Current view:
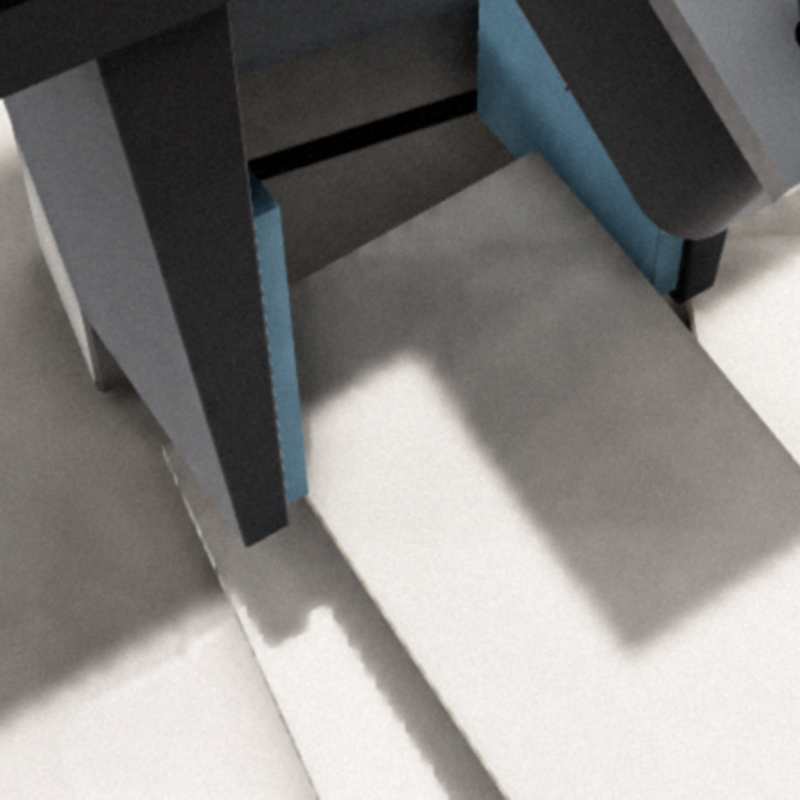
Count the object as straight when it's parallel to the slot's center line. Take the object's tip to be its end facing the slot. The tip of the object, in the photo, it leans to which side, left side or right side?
left
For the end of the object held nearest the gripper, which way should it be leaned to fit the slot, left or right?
left
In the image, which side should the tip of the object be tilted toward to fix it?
Right
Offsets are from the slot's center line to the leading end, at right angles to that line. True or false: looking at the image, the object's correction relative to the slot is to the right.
True
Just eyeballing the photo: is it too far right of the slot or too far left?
It's too far left.
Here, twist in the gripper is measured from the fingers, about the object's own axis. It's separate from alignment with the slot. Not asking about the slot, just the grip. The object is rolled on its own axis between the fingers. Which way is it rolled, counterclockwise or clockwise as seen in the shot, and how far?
Counterclockwise, 6°
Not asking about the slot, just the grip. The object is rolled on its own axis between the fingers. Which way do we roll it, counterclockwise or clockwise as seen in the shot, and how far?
Clockwise, 6°
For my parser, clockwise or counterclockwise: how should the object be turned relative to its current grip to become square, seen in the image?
clockwise
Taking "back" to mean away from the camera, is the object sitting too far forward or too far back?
too far forward
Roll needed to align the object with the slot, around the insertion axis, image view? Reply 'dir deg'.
cw 6
